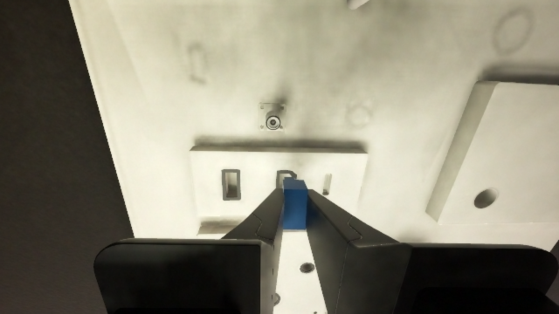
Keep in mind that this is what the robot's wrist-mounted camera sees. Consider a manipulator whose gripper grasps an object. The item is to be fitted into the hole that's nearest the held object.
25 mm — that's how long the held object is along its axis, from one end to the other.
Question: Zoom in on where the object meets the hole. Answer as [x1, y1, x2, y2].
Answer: [220, 110, 340, 230]
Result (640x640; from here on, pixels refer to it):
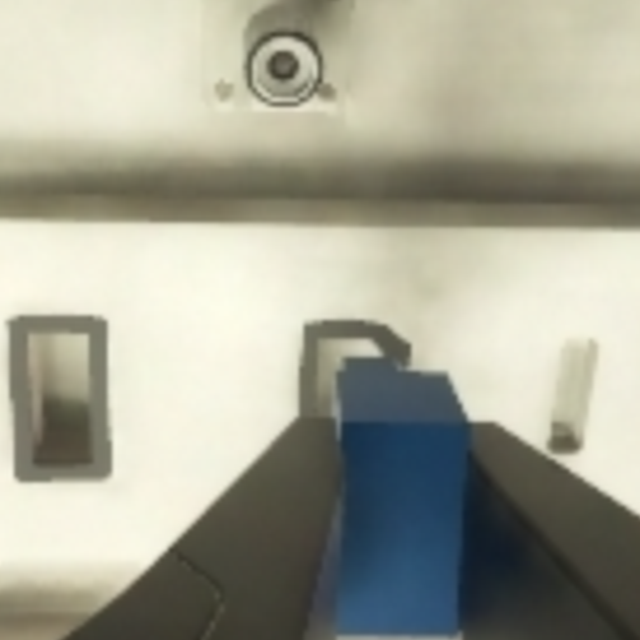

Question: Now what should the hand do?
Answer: Tilt the object's back end 11.6 degrees away from the camera, pivoting on its leading end. Shift the object 2.3 mm left and 5.7 mm away from the camera. Then slide it straight in.
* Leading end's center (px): (379, 430)
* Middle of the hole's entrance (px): (352, 402)
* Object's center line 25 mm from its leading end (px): (400, 530)
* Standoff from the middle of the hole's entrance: 16.7 mm
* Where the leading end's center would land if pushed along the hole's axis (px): (361, 360)
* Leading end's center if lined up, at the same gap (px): (369, 476)
